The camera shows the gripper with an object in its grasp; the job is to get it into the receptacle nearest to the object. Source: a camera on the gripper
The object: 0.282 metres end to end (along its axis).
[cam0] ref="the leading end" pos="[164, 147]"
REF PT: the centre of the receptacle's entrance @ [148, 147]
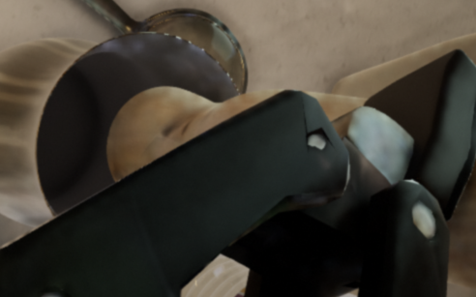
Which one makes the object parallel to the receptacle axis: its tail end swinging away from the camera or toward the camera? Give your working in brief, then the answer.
Leading end at [164, 147]
50 mm back along its center line: [215, 156]
If it were straight, that would be at [230, 157]
The difference has a component of 15.1 px toward the camera
At about 2.99 px/mm, that's 15.1 / 2.99 = 5.1 mm
Its tail end leans asin(5.1 / 50) = 6° that way, so its leading end points away from the camera
Answer: Away
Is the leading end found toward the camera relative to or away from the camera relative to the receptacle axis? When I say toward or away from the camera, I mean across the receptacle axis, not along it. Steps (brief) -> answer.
Leading end at [164, 147], receptacle at [148, 147]
Gap along the axis ≈ 2.9 mm
Pushed straight in, it lands at [161, 147]
Its miss has a component of 12.8 px away from the camera
Scale that way ≈ 2.64 px/mm
Offset = 12.8 / 2.64 = 4.8 mm
Answer: Away
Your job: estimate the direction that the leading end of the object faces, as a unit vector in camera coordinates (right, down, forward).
[-0.29, 0.09, 0.95]
